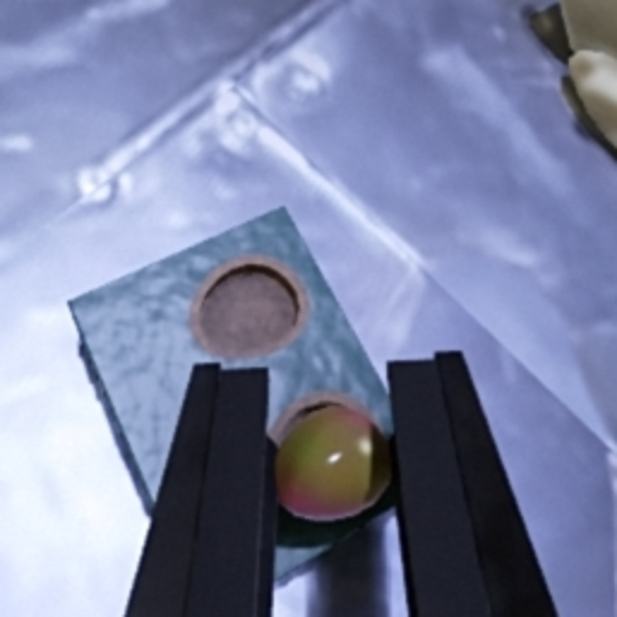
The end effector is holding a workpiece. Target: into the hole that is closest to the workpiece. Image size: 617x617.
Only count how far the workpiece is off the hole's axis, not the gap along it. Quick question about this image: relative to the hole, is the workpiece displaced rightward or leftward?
It's displaced leftward.

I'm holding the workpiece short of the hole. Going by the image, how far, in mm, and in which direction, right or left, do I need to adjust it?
4.1 mm, right

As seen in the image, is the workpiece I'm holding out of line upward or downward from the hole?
downward

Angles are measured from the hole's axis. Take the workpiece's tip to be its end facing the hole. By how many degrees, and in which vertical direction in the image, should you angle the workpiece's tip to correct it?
6.2° up
